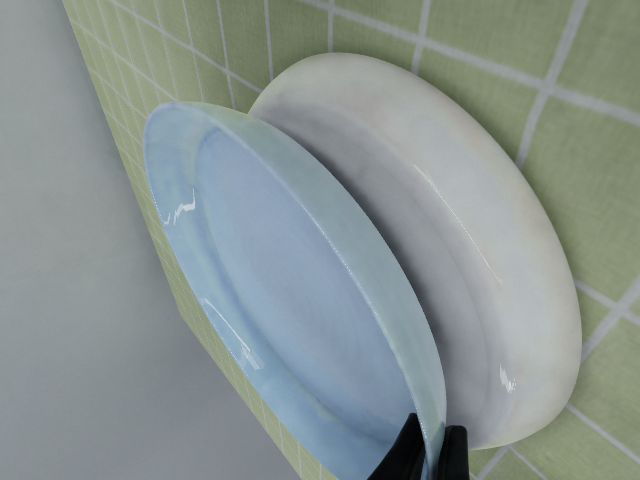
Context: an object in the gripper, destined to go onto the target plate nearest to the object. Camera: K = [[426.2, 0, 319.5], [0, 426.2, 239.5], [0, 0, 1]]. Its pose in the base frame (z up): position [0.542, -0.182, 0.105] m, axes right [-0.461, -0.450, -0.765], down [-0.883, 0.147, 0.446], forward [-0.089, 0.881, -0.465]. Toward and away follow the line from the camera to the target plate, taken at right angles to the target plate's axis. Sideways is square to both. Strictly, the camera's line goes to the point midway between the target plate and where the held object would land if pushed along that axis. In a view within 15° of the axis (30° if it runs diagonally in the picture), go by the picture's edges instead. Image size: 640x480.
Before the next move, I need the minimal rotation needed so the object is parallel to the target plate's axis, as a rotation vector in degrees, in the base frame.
[-1, 1, 0]

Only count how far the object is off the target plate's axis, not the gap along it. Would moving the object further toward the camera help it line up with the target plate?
Yes

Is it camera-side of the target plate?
No.

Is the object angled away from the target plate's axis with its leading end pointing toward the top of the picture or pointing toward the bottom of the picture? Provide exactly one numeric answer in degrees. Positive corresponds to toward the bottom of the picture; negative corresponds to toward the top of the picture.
-1

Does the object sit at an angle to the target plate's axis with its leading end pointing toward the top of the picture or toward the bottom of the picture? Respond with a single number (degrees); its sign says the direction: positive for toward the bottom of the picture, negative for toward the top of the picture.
-1

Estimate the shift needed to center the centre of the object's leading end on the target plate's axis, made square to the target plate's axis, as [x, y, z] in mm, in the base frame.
[-4.7, -13.3, 0.0]

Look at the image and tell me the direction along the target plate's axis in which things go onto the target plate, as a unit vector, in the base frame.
[0.00, 0.00, -1.00]

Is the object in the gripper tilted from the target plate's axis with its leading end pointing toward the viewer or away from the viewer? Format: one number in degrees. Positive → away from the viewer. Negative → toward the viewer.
0

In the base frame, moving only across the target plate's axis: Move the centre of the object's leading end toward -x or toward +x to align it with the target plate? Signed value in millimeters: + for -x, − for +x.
4.7

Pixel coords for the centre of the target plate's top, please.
(332, 286)

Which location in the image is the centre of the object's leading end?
(294, 291)

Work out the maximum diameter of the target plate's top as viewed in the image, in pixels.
401 px

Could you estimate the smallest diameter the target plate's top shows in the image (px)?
187 px

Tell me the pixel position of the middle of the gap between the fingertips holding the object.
(435, 437)

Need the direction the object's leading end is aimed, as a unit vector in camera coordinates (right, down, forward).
[0.75, -0.46, 0.47]

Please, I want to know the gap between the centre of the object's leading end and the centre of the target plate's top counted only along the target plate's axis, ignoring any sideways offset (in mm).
12.0 mm

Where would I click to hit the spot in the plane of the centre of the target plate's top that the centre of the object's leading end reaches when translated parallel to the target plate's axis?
(314, 278)
